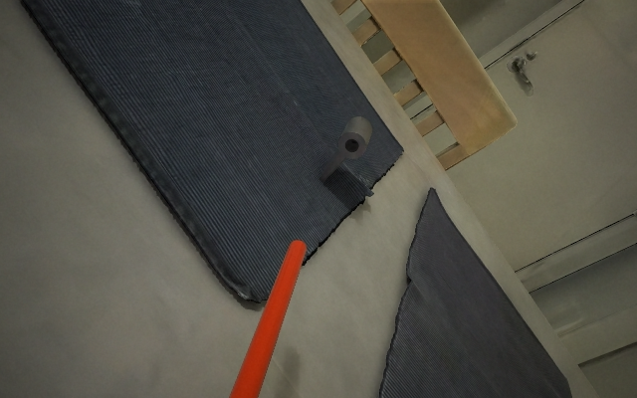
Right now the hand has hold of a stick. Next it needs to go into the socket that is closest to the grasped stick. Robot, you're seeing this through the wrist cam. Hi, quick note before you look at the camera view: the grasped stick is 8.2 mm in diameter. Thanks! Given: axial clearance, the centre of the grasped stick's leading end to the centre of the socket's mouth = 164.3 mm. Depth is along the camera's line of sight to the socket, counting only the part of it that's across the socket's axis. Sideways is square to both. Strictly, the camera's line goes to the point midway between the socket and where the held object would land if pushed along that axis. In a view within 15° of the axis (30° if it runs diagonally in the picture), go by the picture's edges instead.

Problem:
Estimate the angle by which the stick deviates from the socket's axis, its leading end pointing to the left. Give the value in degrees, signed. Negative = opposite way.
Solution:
3

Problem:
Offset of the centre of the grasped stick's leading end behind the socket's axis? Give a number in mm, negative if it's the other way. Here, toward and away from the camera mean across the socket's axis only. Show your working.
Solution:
Leading end at (298, 247), socket at (351, 145)
Gap along the axis ≈ 164.3 mm
Pushed straight in, it lands at (351, 134)
Its miss has a component of 10.3 px toward the viewer
Scale that way ≈ 1.27 px/mm
Offset = 10.3 / 1.27 = 8.1 mm
Answer: -8.1

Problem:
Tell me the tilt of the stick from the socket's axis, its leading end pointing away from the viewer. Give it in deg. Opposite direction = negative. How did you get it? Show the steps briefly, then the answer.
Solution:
Leading end at (298, 247)
50 mm back along its center line: (274, 313)
If it were straight, that would be at (265, 315)
The difference has a component of 5.4 px toward the viewer
At about 2.07 px/mm, that's 5.4 / 2.07 = 2.6 mm
Its back end leans asin(2.6 / 50) = 3° that way, so its leading end points away from the viewer
Answer: 3

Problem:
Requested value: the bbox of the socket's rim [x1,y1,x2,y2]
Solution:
[345, 139, 358, 152]

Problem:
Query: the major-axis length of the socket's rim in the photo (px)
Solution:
14 px

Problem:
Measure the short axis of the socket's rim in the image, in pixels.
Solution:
13 px

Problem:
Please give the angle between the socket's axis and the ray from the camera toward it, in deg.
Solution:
21°

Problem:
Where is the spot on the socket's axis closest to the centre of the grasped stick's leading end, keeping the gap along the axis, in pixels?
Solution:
(299, 264)
